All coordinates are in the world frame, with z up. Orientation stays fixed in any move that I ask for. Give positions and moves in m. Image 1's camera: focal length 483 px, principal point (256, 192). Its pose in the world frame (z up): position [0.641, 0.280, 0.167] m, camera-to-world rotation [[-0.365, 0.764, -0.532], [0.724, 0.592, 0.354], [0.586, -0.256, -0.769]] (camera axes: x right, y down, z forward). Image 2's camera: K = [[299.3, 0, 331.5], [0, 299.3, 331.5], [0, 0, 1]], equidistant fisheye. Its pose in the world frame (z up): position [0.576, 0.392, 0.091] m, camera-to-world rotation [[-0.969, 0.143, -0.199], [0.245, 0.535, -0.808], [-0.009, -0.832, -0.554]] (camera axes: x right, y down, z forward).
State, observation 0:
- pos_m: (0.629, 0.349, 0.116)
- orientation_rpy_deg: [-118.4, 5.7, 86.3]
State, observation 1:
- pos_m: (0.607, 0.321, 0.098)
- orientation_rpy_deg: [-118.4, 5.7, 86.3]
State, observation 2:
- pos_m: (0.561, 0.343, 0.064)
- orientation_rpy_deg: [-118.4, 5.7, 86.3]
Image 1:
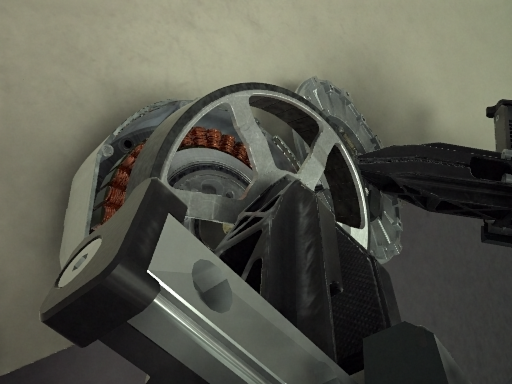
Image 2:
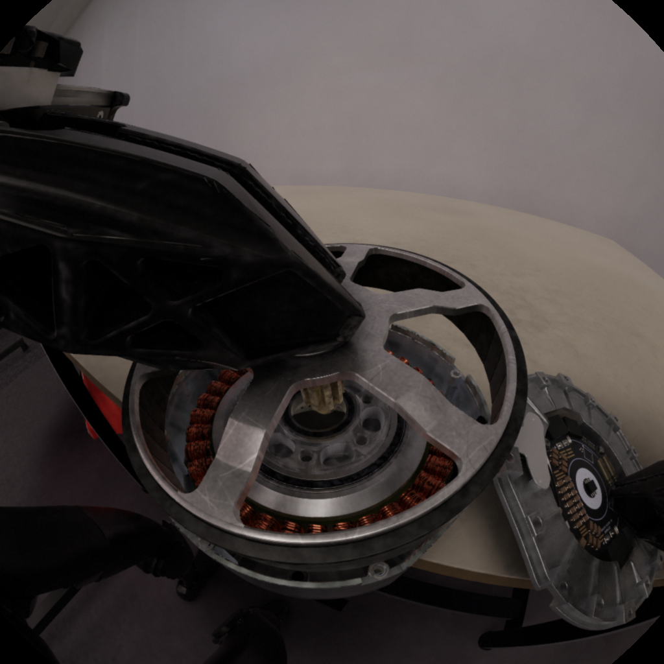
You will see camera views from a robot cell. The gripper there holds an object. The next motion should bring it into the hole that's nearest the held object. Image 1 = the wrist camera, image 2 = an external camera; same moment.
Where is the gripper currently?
(0.561, 0.343, 0.064)
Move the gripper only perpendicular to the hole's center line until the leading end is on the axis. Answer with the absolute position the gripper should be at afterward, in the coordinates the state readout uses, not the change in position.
(0.563, 0.341, 0.064)
